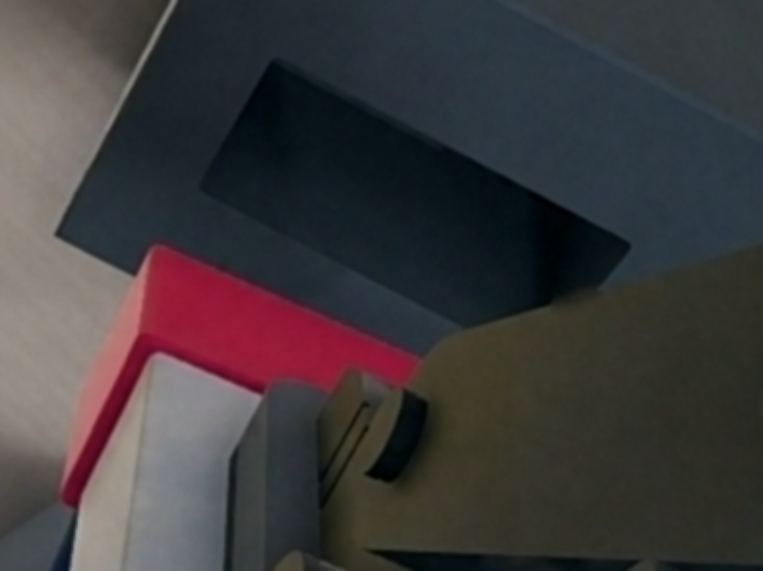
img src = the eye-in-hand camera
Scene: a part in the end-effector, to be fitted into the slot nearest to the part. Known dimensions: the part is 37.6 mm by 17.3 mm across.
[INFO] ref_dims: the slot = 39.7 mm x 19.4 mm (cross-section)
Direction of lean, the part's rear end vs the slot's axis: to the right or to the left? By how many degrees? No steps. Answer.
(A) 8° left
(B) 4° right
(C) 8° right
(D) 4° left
C
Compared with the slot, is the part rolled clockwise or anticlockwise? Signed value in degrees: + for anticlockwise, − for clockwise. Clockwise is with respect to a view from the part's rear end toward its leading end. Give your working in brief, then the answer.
Across its leading end, its midline runs from (114, 320) to (483, 479)
Matched to the slot, that would run from (117, 315) to (480, 484)
So it's rolled about 2° anticlockwise
Answer: 2
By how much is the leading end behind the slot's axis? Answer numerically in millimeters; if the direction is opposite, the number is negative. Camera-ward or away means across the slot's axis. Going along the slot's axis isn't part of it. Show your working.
Leading end at (301, 401), slot at (410, 216)
Gap along the axis ≈ 26.4 mm
Pushed straight in, it lands at (359, 226)
Its miss has a component of 24.6 px away from the viewer
Scale that way ≈ 7.74 px/mm
Offset = 24.6 / 7.74 = 3.2 mm
Answer: 3.2
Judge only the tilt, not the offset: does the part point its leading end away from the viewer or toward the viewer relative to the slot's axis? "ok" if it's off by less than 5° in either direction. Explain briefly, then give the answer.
Leading end at (301, 401)
10 mm back along its center line: (302, 448)
If it were straight, that would be at (276, 476)
The difference has a component of 27.7 px toward the viewer
At about 7.81 px/mm, that's 27.7 / 7.81 = 3.5 mm
Its rear end leans asin(3.5 / 10) = 20° that way, so its leading end points away from the viewer
Answer: Away
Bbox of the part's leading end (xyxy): [77, 239, 527, 552]
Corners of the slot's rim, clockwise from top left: (274, 54), (634, 244), (535, 365), (195, 189)
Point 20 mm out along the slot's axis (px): (370, 346)
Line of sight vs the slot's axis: 39°
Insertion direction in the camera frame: [0.26, -0.66, 0.70]
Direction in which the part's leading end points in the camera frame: [0.04, -0.41, 0.91]
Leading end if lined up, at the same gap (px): (356, 392)
